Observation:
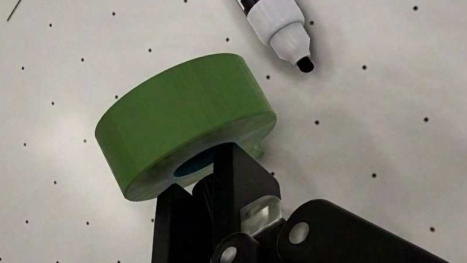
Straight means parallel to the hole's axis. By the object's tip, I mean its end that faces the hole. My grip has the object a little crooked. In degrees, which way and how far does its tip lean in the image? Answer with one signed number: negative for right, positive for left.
-7°
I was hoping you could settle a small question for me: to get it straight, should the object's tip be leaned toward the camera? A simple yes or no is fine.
Yes
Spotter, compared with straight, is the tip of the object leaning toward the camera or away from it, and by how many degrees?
Away from the camera, 17°
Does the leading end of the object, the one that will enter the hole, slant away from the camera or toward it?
away
